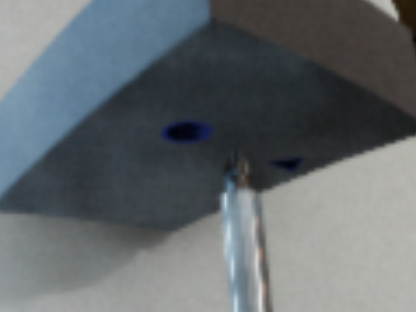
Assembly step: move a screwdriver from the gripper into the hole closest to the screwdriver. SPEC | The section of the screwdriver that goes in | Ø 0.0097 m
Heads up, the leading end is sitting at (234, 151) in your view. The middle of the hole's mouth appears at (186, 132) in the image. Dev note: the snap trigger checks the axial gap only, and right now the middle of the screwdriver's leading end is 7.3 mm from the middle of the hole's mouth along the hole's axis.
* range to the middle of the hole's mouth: 17.5 cm
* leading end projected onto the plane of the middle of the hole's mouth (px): (231, 126)
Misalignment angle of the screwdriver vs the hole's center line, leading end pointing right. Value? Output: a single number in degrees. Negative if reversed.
-0.3
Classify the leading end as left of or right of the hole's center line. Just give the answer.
right
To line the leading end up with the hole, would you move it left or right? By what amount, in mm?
left, 10.8 mm
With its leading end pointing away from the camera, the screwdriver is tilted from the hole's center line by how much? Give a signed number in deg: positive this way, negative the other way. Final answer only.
-0.2
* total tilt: 0.3°
